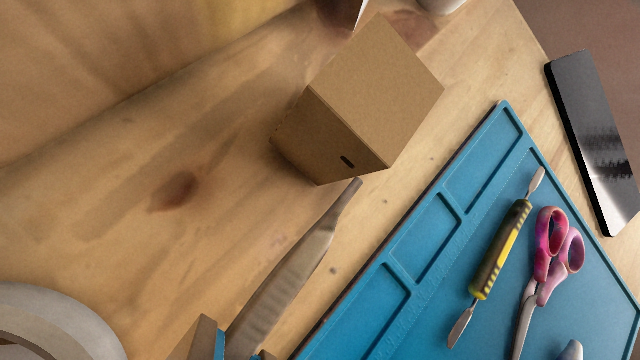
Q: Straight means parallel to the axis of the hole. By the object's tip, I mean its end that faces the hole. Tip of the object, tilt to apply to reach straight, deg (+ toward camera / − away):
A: -7°
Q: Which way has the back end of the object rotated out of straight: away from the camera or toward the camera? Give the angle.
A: Away from the camera, 7°
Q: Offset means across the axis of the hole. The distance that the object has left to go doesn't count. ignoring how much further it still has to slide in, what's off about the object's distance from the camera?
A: it's too close
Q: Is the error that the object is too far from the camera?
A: No
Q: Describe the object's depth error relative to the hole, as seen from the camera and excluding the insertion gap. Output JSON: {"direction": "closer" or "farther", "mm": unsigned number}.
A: {"direction": "closer", "mm": 3.5}
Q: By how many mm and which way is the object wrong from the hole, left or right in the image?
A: 6.8 mm right
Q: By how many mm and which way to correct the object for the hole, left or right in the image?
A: 6.8 mm left
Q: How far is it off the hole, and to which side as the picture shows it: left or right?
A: 6.8 mm to the right
